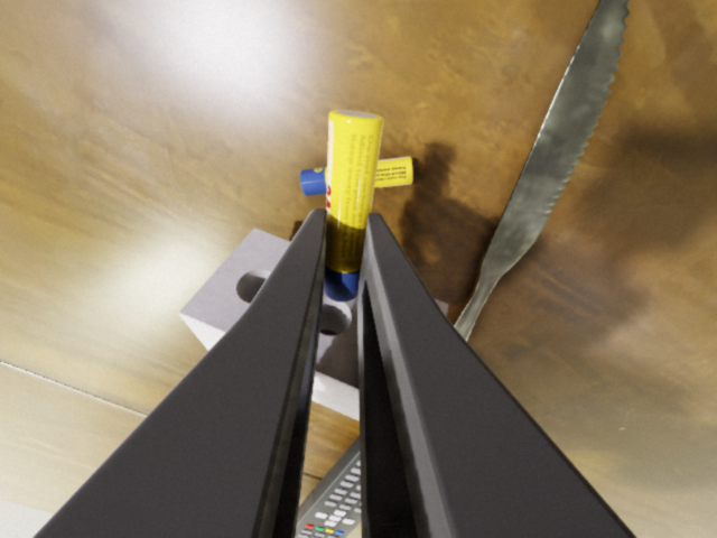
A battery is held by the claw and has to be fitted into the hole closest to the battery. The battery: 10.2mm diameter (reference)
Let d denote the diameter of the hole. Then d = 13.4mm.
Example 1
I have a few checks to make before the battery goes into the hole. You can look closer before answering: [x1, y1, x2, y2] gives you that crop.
[220, 130, 440, 350]
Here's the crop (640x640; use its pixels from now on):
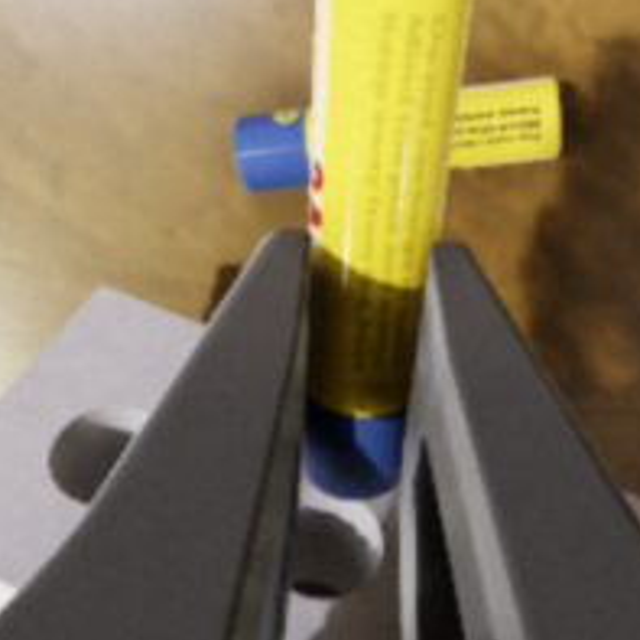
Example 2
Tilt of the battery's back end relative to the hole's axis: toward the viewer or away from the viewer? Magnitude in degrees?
17° away
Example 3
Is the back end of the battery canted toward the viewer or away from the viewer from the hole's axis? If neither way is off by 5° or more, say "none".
Away
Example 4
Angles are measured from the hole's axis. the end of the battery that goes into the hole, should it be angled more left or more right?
left
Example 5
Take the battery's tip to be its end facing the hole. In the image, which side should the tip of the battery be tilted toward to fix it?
Left
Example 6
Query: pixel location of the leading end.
[353, 474]
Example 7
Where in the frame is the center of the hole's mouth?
[322, 541]
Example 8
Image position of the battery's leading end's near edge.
[344, 510]
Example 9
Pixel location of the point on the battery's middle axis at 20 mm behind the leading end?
[369, 290]
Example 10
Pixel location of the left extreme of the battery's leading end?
[300, 467]
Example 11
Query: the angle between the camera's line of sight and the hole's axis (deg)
26
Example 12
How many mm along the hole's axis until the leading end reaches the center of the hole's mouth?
14.4 mm
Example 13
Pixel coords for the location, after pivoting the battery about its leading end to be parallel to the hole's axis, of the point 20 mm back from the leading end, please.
[383, 339]
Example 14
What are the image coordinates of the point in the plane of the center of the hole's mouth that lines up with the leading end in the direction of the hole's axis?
[338, 540]
